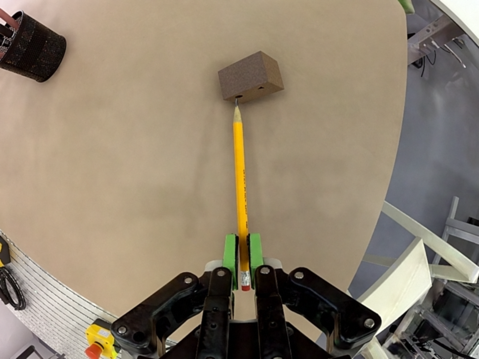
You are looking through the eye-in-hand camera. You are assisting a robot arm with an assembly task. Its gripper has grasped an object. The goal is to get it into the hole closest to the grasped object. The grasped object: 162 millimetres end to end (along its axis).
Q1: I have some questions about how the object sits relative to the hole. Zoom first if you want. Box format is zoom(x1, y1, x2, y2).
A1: zoom(190, 50, 290, 150)
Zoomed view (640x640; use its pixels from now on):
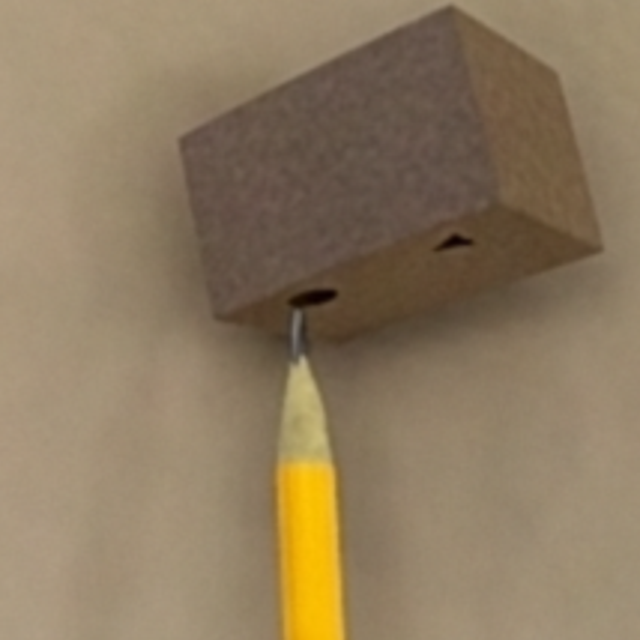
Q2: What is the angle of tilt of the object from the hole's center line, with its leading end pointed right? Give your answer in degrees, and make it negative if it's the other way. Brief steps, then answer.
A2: Leading end at (297, 306)
30 mm back along its center line: (306, 499)
If it were straight, that would be at (338, 511)
The difference has a component of 28.1 px left
At about 7.47 px/mm, that's 28.1 / 7.47 = 3.8 mm
Its back end leans asin(3.8 / 30) = 7° that way, so its leading end points right
Answer: +7
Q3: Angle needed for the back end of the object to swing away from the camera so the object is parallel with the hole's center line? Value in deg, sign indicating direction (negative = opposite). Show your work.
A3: If it were straight, the object would be seen about 73° from end-on
It's seen about 58° from end-on
Its back end leans 73 - 58 = 15° towards the camera, so its leading end points away from the camera
Answer: +15
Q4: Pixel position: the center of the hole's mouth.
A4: (312, 298)
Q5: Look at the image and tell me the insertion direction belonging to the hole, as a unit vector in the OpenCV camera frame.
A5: [-0.19, -0.98, -0.07]
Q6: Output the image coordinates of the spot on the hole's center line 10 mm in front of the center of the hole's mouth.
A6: (326, 364)
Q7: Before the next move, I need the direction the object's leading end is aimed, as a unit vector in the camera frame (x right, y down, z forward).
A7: [-0.05, -0.98, 0.18]
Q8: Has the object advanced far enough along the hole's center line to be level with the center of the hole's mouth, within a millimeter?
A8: yes
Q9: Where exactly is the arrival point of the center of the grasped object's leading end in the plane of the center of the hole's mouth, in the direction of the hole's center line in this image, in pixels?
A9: (295, 300)
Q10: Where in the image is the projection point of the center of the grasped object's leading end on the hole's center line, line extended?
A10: (314, 304)
